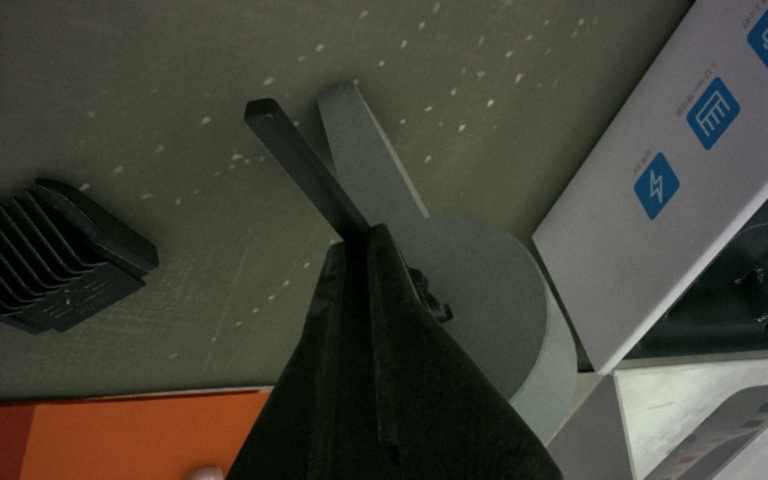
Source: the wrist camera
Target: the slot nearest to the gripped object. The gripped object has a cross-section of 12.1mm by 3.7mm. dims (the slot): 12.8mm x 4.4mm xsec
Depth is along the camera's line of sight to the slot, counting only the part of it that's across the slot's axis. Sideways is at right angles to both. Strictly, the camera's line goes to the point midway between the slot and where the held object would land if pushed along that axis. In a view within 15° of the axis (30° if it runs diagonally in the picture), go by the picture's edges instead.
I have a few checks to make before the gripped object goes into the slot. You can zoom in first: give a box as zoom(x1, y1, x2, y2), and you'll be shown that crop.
zoom(370, 260, 480, 370)
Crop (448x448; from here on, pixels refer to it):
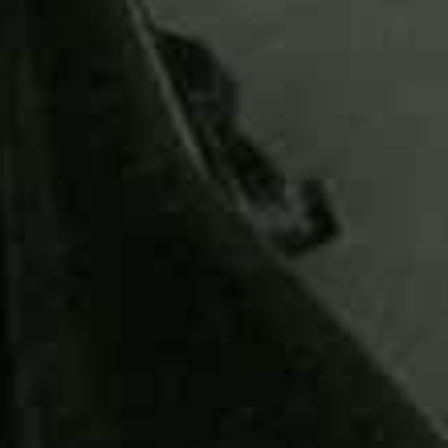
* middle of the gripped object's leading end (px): [214, 228]
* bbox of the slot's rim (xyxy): [114, 172, 342, 334]
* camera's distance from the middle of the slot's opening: 21.4 cm
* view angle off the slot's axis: 31°
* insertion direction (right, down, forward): [0.36, 0.48, 0.80]
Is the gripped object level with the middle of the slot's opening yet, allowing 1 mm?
no
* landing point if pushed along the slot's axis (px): [231, 249]
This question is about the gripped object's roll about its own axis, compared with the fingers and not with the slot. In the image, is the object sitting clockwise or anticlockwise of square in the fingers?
clockwise
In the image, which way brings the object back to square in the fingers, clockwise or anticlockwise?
anticlockwise
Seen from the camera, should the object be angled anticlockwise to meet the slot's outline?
Yes
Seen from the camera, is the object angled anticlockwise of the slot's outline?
No
